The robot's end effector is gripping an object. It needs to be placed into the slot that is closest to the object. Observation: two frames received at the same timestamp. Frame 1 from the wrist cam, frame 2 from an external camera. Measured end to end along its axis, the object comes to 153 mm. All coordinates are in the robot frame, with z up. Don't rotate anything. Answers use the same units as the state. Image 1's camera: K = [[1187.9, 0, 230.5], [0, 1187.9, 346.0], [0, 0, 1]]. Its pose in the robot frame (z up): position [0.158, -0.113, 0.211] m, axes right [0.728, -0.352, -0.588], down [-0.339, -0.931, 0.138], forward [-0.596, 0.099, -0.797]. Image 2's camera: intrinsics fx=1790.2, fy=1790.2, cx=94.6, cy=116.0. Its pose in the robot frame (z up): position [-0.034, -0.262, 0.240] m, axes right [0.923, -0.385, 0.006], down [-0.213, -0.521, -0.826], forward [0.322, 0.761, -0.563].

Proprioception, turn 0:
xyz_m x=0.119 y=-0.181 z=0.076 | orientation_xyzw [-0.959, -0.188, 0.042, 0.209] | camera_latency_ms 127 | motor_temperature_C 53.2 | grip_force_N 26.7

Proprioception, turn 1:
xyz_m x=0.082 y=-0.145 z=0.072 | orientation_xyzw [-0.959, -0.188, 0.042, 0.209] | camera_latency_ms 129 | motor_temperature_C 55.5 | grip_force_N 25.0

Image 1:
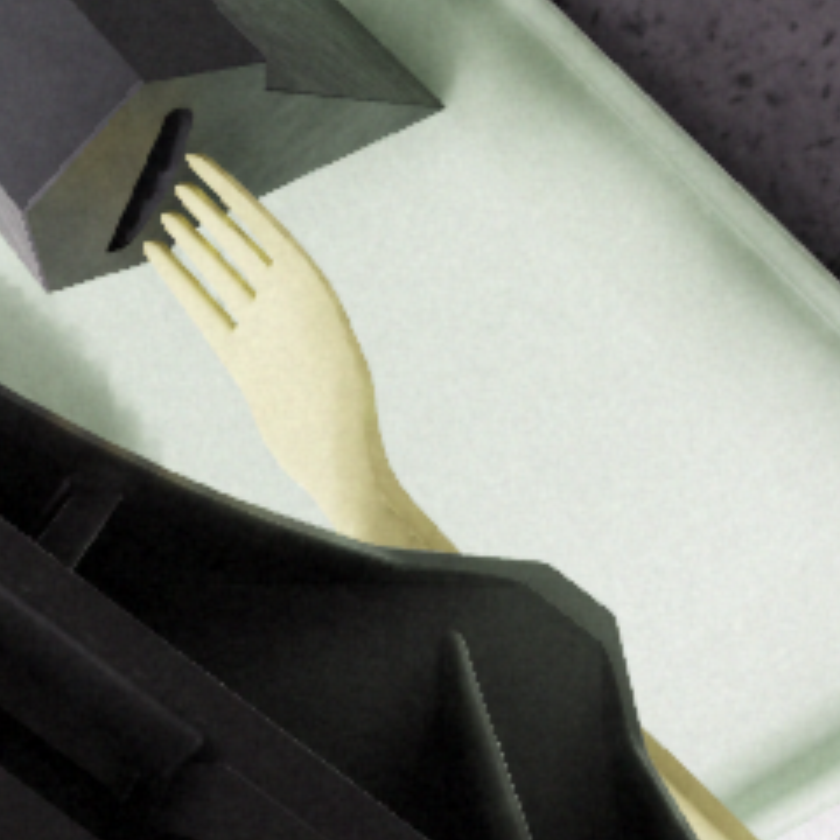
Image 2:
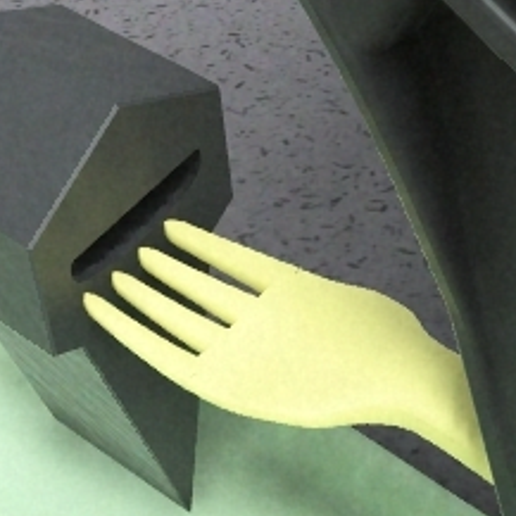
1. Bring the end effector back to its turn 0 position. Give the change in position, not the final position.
x=0.037 y=-0.036 z=0.004
